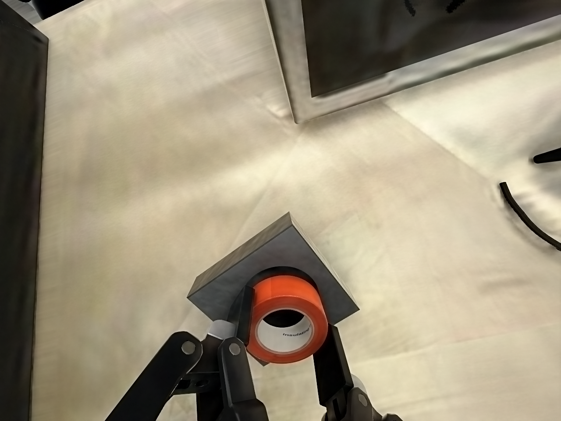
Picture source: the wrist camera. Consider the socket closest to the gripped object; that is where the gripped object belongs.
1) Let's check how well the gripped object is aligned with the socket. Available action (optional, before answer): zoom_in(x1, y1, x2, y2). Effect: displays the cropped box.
zoom_in(200, 230, 350, 380)
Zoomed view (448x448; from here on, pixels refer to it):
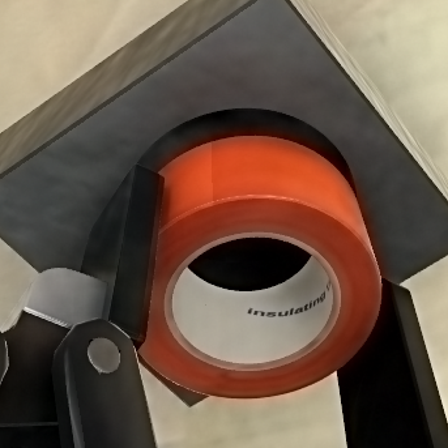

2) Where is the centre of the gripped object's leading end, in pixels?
(246, 234)

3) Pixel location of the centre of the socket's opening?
(241, 210)

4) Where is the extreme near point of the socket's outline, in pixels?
(233, 108)

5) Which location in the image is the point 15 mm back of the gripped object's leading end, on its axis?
(251, 286)

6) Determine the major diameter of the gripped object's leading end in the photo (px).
231 px

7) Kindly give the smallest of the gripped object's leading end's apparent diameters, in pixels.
186 px

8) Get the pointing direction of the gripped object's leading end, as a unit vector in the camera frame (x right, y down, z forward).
[-0.06, -0.32, 0.94]

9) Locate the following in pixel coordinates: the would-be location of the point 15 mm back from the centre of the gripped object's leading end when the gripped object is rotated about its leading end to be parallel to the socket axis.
(251, 287)

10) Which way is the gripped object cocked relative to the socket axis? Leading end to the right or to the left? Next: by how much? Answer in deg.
left, 0.6 degrees

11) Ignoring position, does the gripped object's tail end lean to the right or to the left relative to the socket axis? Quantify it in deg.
right, 0.6 degrees

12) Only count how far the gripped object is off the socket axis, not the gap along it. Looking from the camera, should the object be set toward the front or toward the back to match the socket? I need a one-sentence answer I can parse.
It should be set toward the front.

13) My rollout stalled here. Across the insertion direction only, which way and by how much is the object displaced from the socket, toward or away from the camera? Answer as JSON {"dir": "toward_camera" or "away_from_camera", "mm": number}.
{"dir": "away_from_camera", "mm": 3.4}

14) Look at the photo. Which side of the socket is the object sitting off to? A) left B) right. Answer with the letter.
B

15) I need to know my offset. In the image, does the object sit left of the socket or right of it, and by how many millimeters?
Right of it, 0.7 mm

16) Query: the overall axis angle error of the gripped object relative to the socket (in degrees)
0.7 degrees
